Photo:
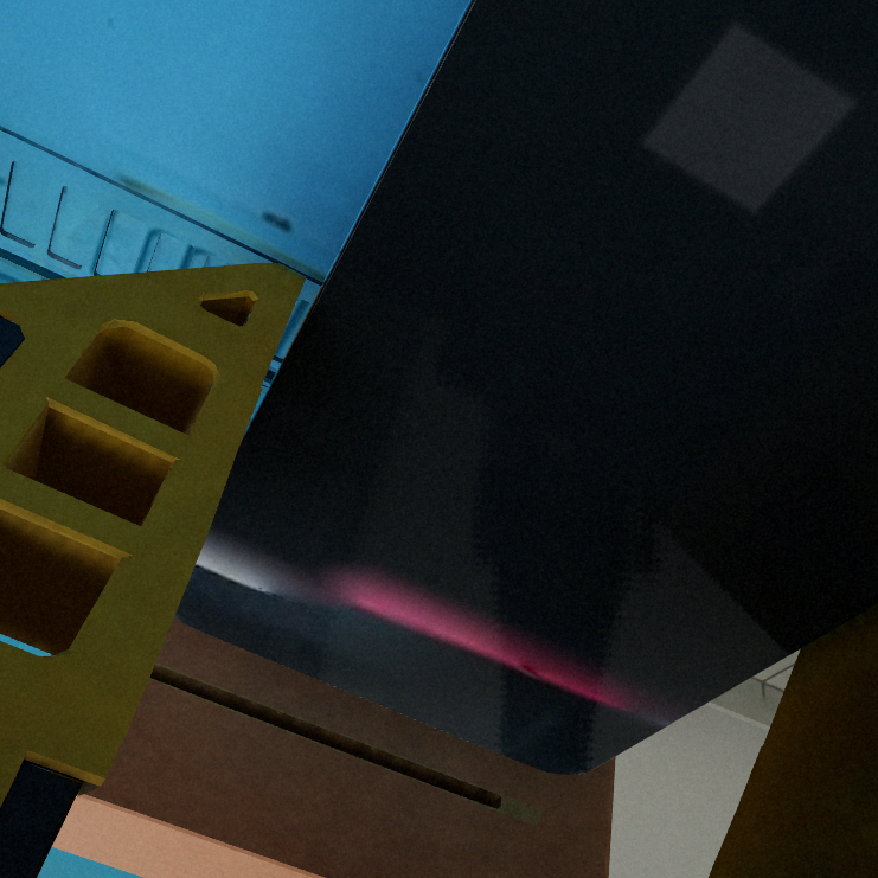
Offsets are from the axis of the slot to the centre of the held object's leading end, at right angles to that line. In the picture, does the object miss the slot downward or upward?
It misses downward in the picture.
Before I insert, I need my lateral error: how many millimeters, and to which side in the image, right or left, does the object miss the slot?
7 mm, left
